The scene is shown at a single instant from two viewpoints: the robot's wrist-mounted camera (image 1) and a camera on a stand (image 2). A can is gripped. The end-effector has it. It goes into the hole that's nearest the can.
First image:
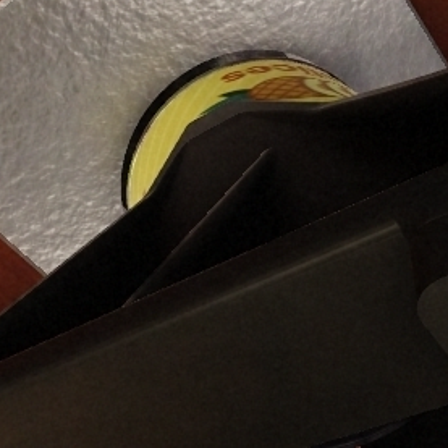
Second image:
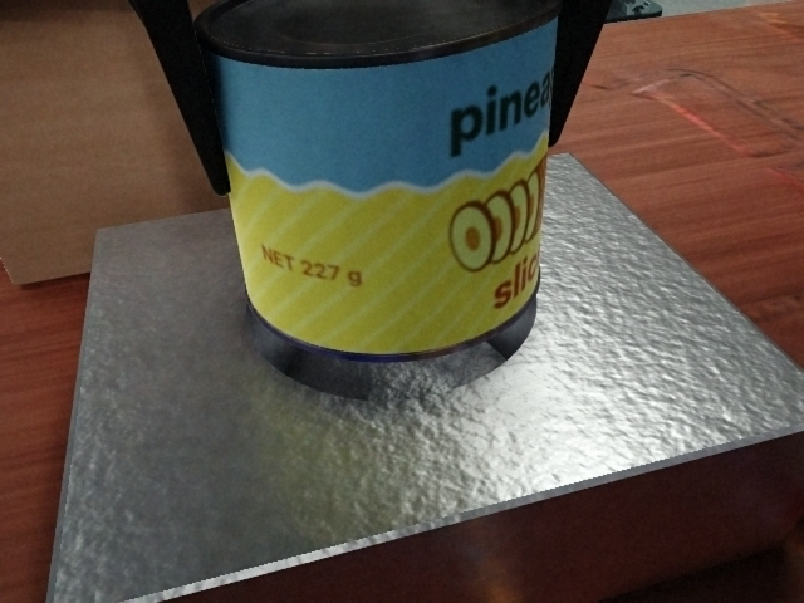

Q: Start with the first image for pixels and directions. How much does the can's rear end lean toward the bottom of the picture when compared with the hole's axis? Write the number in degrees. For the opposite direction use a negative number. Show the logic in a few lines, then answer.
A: Leading end at [258, 184]
10 mm back along its center line: [271, 201]
If it were straight, that would be at [273, 200]
The difference has a component of 1.1 px toward the bottom of the picture
At about 3.96 px/mm, that's 1.1 / 3.96 = 0.3 mm
Its rear end leans asin(0.3 / 10) = 2° that way, so its leading end points toward the top of the picture
Answer: +2
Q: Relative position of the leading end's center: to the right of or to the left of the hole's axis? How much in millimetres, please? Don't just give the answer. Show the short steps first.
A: Leading end at [258, 184], hole at [250, 176]
Gap along the axis ≈ 6.9 mm
Pushed straight in, it lands at [249, 174]
Its miss has a component of 1.1 px to the left
Scale that way ≈ 3.74 px/mm
Offset = 1.1 / 3.74 = 0.3 mm
Answer: left, 0.3 mm
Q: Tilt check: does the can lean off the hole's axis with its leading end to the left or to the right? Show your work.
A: Leading end at [258, 184]
10 mm back along its center line: [271, 201]
If it were straight, that would be at [273, 200]
The difference has a component of 2.3 px to the left
At about 4.05 px/mm, that's 2.3 / 4.05 = 0.6 mm
Its rear end leans asin(0.6 / 10) = 3° that way, so its leading end points to the right
Answer: right
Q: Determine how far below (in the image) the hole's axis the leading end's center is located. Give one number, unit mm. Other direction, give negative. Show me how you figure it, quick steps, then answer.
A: Leading end at [258, 184], hole at [250, 176]
Gap along the axis ≈ 6.9 mm
Pushed straight in, it lands at [249, 174]
Its miss has a component of 1.4 px toward the top of the picture
Scale that way ≈ 3.67 px/mm
Offset = 1.4 / 3.67 = 0.4 mm
Answer: -0.4
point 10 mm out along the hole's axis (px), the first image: [264, 190]
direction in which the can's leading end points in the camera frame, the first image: [-0.28, -0.32, 0.91]
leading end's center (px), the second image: [392, 270]
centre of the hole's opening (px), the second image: [391, 295]
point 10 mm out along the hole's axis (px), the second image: [389, 259]
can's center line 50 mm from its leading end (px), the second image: [380, 35]
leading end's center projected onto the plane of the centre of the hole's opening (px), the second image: [393, 294]
